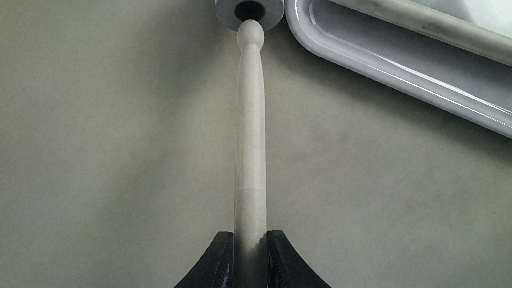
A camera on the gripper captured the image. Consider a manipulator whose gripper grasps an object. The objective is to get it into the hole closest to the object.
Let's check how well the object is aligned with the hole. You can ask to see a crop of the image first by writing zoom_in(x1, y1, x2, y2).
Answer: zoom_in(200, 0, 320, 120)
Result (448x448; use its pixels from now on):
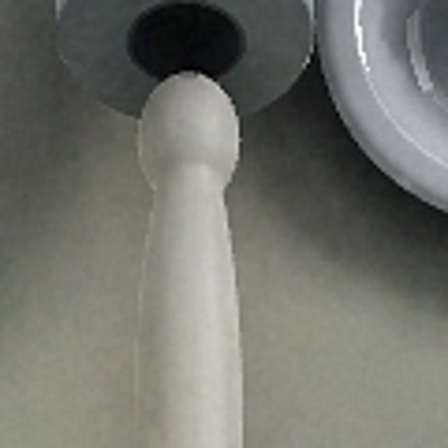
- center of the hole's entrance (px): [185, 44]
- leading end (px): [188, 82]
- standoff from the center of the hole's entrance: 2.7 mm
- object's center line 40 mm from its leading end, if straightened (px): [189, 337]
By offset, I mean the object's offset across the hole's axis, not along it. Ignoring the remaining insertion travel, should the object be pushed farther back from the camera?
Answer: No.
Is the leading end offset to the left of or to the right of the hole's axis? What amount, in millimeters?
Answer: right, 0.4 mm
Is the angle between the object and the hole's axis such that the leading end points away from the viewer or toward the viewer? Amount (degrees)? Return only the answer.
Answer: away, 1°
